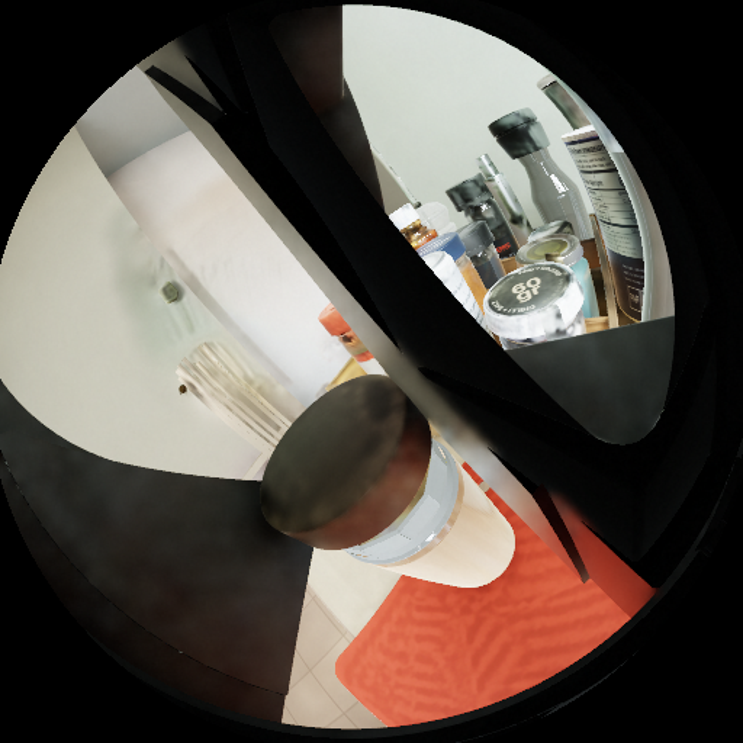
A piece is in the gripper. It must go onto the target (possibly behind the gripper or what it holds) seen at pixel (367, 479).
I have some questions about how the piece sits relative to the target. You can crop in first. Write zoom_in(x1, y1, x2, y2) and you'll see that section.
zoom_in(220, 360, 520, 660)
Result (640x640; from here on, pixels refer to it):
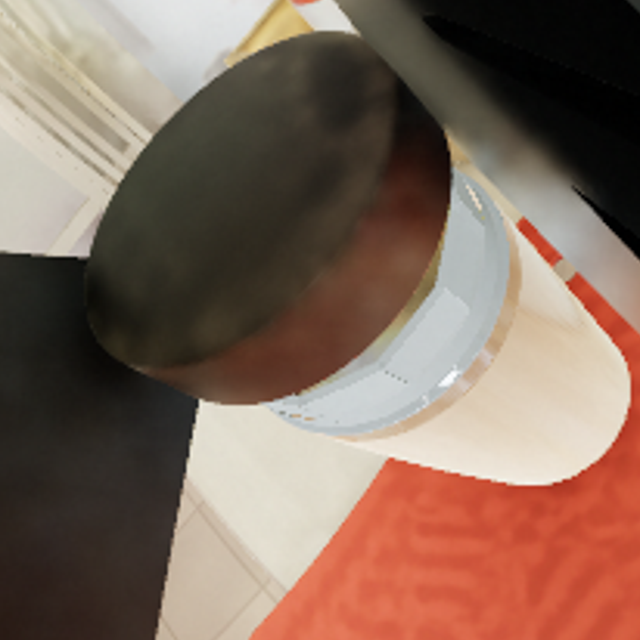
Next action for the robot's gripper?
It's lined up and straight, so slide it straight on.
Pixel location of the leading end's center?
[279, 228]
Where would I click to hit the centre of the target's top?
[314, 254]
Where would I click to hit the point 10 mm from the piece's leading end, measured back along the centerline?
[228, 187]
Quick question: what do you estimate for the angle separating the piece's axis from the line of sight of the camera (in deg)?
53.1 deg
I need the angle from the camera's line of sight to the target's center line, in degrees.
49.5 deg
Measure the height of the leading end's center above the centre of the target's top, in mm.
7 mm
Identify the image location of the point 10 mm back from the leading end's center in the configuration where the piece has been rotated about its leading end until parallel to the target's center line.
[227, 187]
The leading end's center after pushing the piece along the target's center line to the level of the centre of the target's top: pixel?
[312, 253]
